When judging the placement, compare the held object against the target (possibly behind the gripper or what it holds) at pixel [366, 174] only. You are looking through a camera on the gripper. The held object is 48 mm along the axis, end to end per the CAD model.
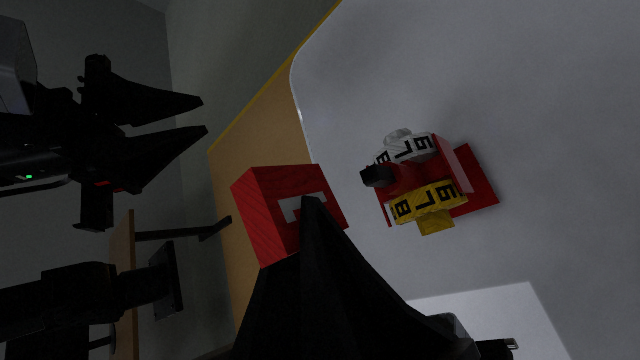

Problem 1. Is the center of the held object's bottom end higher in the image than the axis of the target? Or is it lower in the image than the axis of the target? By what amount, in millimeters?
18 mm lower
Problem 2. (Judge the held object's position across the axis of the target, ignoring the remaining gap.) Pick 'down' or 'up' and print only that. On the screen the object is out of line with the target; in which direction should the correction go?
up
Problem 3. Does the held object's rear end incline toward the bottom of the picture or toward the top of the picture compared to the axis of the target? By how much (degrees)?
8° down
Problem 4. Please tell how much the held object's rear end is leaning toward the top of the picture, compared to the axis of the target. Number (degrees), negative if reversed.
-8
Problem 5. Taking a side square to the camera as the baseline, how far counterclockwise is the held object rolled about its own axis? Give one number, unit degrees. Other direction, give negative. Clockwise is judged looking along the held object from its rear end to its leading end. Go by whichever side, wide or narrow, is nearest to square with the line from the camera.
14
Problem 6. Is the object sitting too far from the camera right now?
Yes
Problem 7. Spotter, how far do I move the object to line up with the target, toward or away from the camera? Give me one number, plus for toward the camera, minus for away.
+6 mm
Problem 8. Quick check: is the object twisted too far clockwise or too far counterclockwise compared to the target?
counterclockwise
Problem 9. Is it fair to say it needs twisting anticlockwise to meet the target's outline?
No
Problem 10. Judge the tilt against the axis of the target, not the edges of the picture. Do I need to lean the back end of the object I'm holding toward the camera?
No.
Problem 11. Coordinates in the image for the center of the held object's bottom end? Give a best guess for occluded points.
(322, 201)
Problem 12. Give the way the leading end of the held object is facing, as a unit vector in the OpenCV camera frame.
[0.60, -0.08, 0.80]
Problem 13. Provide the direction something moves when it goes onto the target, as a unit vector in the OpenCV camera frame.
[0.68, 0.05, 0.73]
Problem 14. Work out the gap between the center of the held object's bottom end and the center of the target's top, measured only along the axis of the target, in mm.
36
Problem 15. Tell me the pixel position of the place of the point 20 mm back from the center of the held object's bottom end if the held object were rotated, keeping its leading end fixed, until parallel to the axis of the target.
(296, 201)
